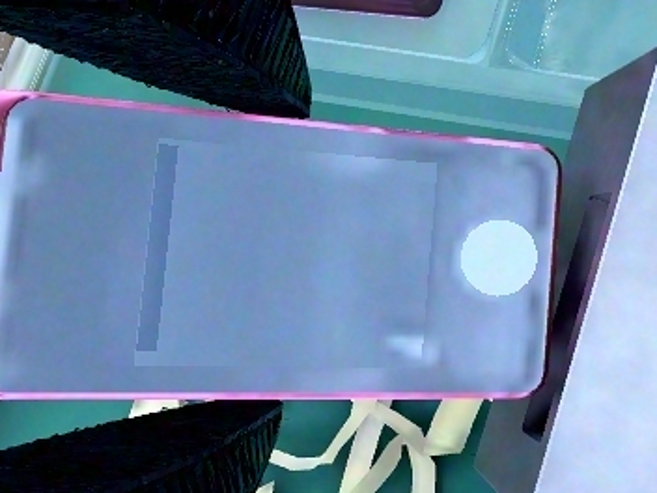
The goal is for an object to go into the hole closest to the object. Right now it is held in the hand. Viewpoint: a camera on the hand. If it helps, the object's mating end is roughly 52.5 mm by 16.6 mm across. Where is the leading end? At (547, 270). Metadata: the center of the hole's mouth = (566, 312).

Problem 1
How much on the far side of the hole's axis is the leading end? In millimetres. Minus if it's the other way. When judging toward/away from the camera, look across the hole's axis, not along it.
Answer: 2.1
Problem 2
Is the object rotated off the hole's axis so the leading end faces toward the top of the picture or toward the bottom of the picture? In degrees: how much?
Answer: Up, 13 deg
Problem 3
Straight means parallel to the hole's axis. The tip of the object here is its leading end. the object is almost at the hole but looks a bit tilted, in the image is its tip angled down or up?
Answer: its tip is angled up.
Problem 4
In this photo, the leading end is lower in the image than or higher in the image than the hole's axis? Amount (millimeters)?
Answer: Higher, 7.4 mm
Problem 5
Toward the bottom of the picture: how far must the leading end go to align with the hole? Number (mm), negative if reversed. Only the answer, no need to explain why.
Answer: 7.4
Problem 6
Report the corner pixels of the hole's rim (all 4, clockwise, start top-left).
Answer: (589, 195), (613, 190), (540, 444), (520, 430)
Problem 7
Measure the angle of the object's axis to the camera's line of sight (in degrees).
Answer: 76 deg
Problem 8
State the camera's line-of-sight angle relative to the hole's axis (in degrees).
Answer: 75 deg
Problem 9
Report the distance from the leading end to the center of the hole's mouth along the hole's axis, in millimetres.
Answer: 6.0 mm
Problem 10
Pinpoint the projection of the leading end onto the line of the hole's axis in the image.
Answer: (539, 304)
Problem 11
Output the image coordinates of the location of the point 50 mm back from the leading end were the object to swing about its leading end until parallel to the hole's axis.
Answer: (306, 200)
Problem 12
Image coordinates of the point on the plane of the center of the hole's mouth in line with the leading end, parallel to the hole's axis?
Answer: (573, 278)
